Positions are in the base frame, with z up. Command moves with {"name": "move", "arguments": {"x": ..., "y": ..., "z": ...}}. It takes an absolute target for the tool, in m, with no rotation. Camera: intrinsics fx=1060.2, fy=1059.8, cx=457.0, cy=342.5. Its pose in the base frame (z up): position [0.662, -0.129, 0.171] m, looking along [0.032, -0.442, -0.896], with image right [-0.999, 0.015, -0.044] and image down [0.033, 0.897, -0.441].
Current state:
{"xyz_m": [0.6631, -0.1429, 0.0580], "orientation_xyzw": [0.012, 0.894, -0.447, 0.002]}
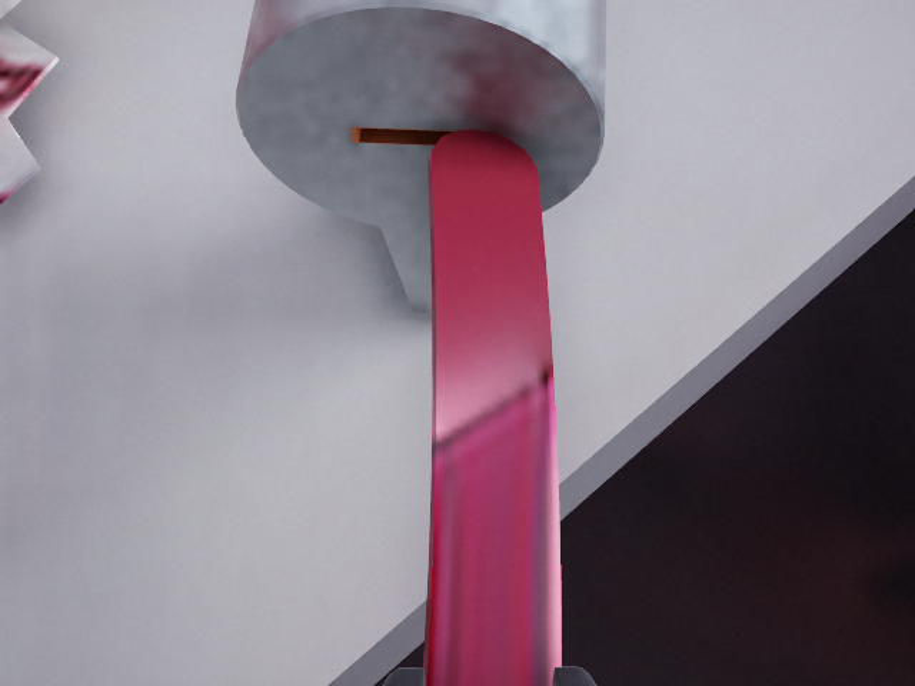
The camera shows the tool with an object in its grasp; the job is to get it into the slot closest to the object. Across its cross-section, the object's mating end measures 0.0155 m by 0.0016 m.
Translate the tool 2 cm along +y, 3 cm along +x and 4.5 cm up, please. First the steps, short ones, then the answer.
Now at [0.6631, -0.1429, 0.0580]
Move by [0.0300, 0.0200, 0.0450]
x: 0.6631 + 0.0300 = 0.6931
y: -0.1429 + 0.0200 = -0.1229
z: 0.0580 + 0.0450 = 0.1030
Answer: {"name": "move", "arguments": {"x": 0.6931, "y": -0.1229, "z": 0.1030}}
